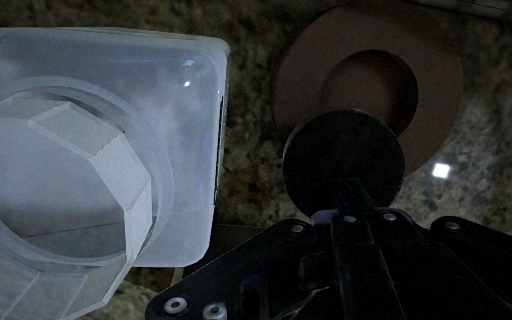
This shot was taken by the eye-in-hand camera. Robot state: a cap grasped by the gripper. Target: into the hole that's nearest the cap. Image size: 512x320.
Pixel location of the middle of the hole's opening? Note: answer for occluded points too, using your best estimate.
(368, 102)

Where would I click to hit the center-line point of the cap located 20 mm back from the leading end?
(342, 170)

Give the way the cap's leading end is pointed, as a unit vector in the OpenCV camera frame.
[0.08, -0.23, 0.97]

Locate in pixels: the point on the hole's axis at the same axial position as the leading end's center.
(384, 112)

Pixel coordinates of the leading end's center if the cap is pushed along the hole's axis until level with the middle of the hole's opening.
(326, 145)

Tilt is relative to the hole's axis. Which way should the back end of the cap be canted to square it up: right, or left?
It should be canted right.

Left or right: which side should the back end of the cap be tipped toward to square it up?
Right

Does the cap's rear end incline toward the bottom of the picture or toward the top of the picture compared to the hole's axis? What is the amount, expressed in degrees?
up, 6°

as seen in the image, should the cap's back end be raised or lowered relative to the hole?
it should be lowered.

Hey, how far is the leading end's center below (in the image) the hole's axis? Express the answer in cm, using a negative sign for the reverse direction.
2.5

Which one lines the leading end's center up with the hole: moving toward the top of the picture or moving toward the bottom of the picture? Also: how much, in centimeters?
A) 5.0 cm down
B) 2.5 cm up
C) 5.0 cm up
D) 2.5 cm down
B

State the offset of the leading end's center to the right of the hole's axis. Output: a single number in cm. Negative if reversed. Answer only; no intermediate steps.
-2.2

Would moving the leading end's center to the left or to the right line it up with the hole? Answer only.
right
